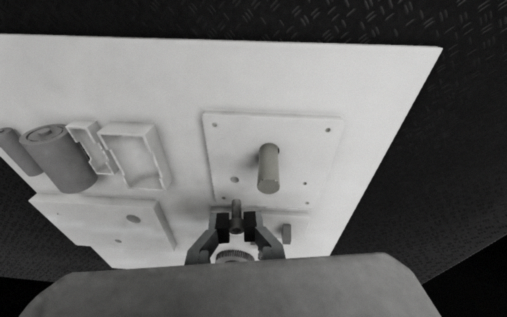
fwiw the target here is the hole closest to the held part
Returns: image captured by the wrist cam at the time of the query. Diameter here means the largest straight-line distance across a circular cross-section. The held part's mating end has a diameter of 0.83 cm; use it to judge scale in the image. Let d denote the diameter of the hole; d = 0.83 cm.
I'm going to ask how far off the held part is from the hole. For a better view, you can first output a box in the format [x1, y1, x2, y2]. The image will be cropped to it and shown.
[180, 140, 280, 240]
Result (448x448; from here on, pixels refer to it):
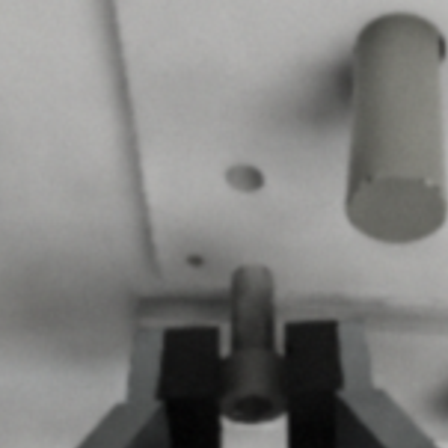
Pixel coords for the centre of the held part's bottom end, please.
[252, 276]
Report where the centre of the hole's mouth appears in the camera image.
[244, 179]
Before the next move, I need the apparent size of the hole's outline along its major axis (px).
38 px
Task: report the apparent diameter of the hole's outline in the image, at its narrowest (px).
27 px
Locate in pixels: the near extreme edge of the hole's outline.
[246, 165]
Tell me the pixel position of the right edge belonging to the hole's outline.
[263, 182]
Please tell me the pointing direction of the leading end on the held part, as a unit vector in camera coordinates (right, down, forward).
[-0.07, -0.66, 0.75]
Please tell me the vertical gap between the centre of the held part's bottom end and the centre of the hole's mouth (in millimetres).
25.0 mm
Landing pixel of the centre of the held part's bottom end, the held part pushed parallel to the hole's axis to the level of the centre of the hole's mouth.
[267, 187]
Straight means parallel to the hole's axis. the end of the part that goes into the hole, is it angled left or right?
left
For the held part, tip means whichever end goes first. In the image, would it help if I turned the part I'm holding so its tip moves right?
Yes
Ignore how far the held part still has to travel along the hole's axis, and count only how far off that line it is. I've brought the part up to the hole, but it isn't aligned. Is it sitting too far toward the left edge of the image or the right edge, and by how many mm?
The right edge, 5.4 mm
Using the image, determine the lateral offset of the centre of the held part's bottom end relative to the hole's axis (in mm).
5.5 mm
